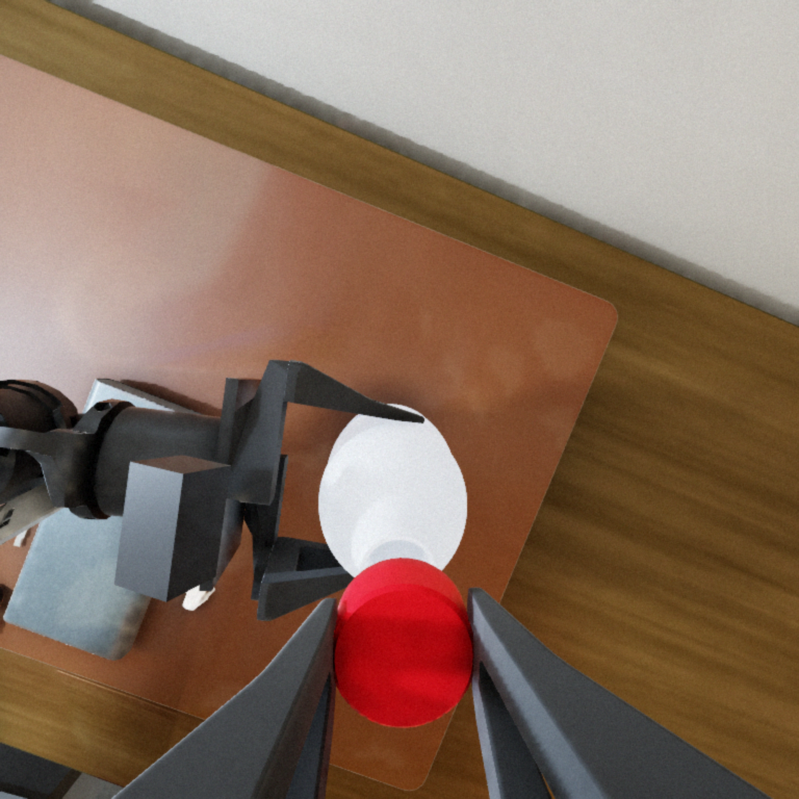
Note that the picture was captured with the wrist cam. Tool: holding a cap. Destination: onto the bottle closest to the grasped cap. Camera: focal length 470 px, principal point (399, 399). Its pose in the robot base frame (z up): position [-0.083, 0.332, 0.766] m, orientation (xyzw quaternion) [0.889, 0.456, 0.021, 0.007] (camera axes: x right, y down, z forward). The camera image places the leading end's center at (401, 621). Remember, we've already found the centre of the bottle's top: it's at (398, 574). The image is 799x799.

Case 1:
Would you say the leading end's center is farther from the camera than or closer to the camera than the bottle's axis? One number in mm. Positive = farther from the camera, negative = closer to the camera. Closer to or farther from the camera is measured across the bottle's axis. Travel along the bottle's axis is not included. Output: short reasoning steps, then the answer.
Leading end at (401, 621), bottle at (398, 574)
Gap along the axis ≈ 35.4 mm
Pushed straight on, it lands at (397, 564)
Its miss has a component of 9.7 px closer to the camera
Scale that way ≈ 3.14 px/mm
Offset = 9.7 / 3.14 = 3.1 mm
So: -3.1

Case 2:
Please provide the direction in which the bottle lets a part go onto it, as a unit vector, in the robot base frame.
[0.00, 0.00, -1.00]

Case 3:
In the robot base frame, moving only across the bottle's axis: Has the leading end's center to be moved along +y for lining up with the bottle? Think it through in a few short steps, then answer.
Move right ≈ 0.0 mm, along [0.52, 0.85, 0.00]
Move farther from the camera ≈ 3.1 mm, along [0.85, -0.52, 0.00]
y: 0.0 × 0.85 + 3.1 × -0.52 = -1.6 mm
So: No

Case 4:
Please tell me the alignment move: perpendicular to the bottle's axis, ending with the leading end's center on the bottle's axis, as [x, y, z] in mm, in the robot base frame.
[2.7, -1.6, 0.0]

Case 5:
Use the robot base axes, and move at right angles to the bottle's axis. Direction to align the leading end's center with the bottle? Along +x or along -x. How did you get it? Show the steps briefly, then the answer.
Move right ≈ 0.0 mm, along [0.52, 0.85, 0.00]
Move farther from the camera ≈ 3.1 mm, along [0.85, -0.52, 0.00]
x: 0.0 × 0.52 + 3.1 × 0.85 = 2.6 mm
So: +x

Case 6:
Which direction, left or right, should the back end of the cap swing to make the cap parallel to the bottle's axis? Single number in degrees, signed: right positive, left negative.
0

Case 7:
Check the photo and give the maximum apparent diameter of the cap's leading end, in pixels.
130 px

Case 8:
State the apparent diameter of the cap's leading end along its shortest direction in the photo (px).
127 px

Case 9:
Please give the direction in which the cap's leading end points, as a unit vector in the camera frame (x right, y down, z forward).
[-0.03, -0.03, 1.00]

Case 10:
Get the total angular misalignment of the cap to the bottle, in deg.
0°
